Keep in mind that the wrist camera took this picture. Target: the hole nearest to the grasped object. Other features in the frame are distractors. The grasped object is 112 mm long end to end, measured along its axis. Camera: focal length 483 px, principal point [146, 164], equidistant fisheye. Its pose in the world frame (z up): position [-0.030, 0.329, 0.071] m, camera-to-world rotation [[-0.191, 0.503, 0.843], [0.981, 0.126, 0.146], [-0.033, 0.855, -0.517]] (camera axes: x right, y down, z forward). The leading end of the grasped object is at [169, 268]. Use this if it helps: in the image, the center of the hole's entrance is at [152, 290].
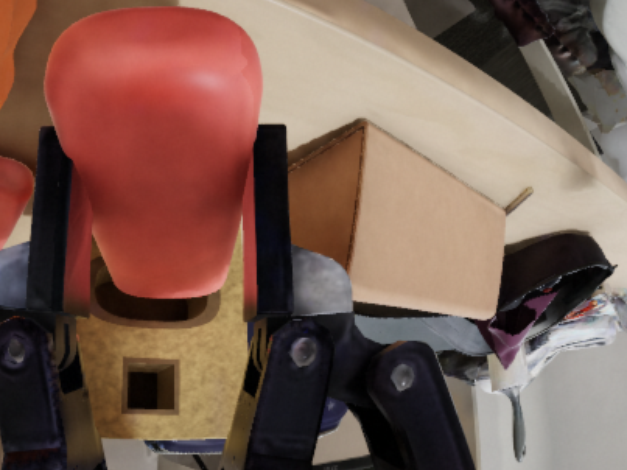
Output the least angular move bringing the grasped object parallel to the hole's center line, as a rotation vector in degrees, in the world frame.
[0, 0, -15]

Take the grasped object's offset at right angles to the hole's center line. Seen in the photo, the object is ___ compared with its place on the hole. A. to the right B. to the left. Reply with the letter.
A

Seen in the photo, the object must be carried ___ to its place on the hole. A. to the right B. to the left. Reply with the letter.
B

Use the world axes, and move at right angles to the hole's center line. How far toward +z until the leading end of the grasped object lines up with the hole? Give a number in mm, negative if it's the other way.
6.7

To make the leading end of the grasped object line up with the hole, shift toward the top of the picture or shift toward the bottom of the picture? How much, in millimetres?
6.5 mm down

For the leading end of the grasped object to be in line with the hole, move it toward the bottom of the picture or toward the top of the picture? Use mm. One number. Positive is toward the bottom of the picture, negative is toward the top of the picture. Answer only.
6.5

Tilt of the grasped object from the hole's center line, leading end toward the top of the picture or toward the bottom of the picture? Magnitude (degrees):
0.6° down

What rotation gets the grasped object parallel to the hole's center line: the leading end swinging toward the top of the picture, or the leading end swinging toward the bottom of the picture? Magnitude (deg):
0.6° up

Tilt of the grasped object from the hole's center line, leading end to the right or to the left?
Right

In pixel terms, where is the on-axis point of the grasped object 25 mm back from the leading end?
[167, 242]

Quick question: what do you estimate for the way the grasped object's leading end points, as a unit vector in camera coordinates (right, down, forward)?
[0.07, 0.52, 0.85]

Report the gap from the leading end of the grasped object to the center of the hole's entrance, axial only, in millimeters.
6.6

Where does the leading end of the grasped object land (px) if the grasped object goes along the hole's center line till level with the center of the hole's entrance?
[165, 274]
